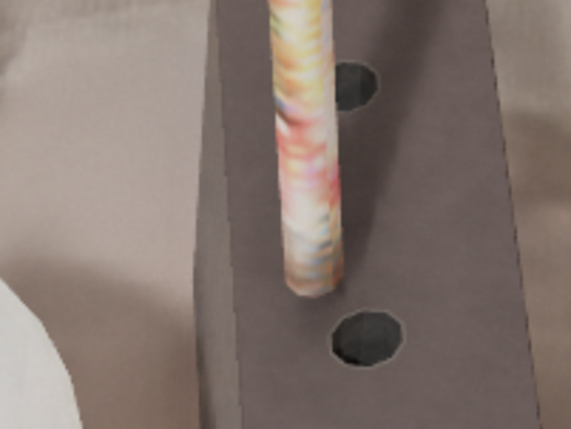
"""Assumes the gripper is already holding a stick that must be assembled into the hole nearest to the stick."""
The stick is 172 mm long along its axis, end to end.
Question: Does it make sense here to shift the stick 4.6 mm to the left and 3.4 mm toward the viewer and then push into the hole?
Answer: No. That move goes the wrong way. Swing the stick's back end 4.9° to the right and 5.0° away from the viewer, pivoting on its leading end. Shift the stick 4.6 mm to the right and 3.4 mm toward the viewer. Then slide it straight in.
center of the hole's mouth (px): (366, 338)
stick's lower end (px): (314, 278)
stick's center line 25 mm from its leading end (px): (304, 75)
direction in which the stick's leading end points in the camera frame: [0.17, 0.68, 0.71]
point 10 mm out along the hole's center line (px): (375, 253)
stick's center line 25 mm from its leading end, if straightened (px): (333, 56)
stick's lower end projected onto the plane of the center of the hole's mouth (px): (312, 301)
